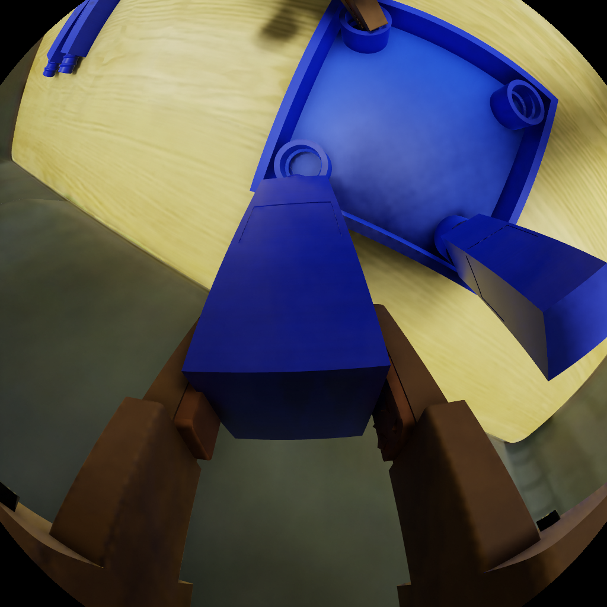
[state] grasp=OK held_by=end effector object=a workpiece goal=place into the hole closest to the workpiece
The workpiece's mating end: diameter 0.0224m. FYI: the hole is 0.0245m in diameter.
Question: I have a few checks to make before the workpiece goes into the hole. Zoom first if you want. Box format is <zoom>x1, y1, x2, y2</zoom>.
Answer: <zoom>180, 130, 330, 280</zoom>
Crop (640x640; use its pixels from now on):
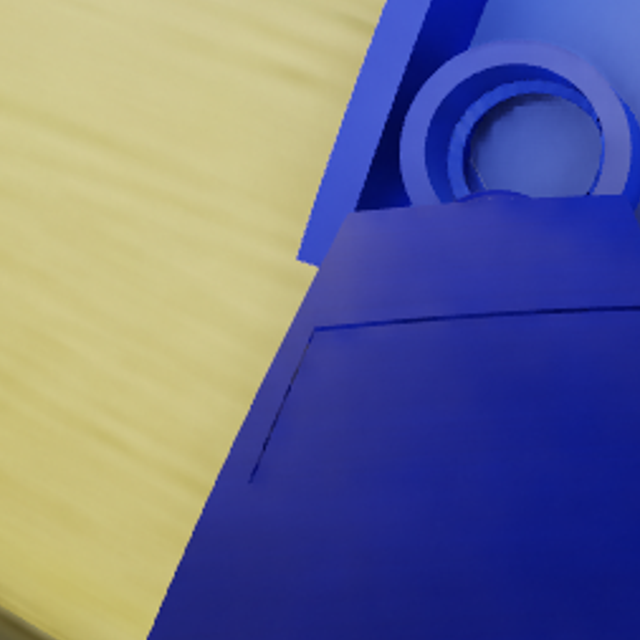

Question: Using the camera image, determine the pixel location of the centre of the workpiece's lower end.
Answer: [497, 260]

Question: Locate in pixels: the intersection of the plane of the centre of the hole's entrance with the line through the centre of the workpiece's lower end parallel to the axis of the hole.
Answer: [505, 260]

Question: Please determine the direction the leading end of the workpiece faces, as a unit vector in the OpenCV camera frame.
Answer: [-0.01, -0.67, 0.74]

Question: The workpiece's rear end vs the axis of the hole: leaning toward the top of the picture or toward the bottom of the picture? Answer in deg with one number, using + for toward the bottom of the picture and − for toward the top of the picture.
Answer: +16.4

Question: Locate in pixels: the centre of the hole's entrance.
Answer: [513, 150]

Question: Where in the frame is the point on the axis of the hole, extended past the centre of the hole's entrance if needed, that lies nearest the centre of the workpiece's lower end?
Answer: [505, 147]

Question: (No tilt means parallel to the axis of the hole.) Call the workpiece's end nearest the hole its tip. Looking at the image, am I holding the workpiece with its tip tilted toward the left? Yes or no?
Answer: Yes

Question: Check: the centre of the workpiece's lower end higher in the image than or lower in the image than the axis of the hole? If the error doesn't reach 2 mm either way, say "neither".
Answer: Lower

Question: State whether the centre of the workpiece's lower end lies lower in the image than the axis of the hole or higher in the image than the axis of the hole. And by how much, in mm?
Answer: Lower, 15 mm

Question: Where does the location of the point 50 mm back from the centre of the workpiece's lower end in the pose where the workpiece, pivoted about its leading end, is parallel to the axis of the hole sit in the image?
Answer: [374, 269]

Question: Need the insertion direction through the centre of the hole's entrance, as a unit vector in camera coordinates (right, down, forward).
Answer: [0.19, -0.43, 0.88]
